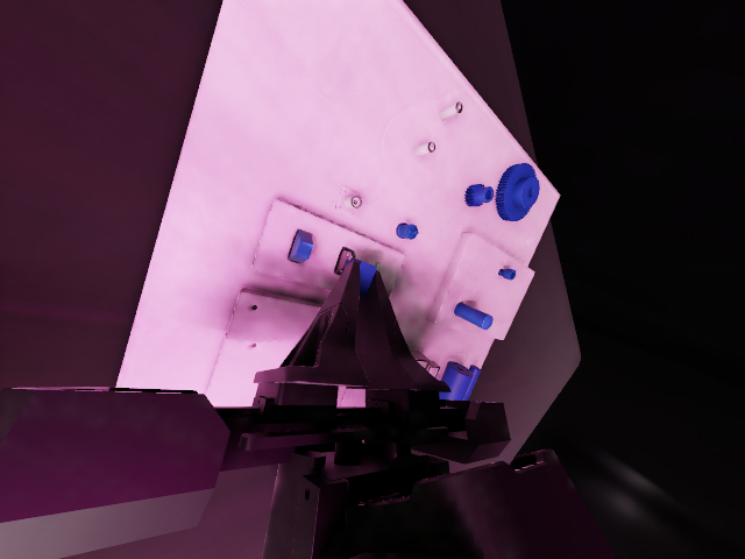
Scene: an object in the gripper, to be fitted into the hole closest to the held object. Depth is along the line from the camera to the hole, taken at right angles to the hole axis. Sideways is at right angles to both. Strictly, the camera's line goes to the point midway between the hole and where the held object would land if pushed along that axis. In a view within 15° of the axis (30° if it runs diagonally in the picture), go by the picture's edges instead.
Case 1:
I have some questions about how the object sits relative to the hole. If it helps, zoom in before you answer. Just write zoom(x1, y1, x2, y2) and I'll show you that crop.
zoom(290, 200, 410, 320)
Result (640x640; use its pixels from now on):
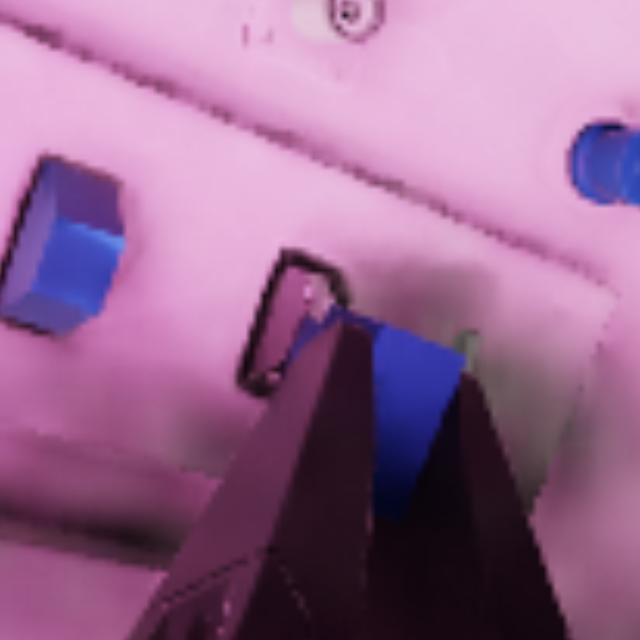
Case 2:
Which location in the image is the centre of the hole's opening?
[296, 331]
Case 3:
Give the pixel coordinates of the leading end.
[305, 381]
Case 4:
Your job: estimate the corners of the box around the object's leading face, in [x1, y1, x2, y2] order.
[259, 314, 344, 440]
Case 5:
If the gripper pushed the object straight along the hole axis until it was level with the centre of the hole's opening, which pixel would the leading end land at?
[258, 350]
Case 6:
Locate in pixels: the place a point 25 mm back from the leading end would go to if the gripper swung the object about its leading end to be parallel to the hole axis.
[381, 432]
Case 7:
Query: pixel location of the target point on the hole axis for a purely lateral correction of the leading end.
[346, 360]
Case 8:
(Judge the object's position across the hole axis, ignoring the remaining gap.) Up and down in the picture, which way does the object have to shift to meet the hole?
Up
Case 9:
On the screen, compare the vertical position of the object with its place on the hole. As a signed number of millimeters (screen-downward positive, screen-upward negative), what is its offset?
+5 mm
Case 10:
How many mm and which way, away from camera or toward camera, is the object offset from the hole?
4 mm toward the camera.
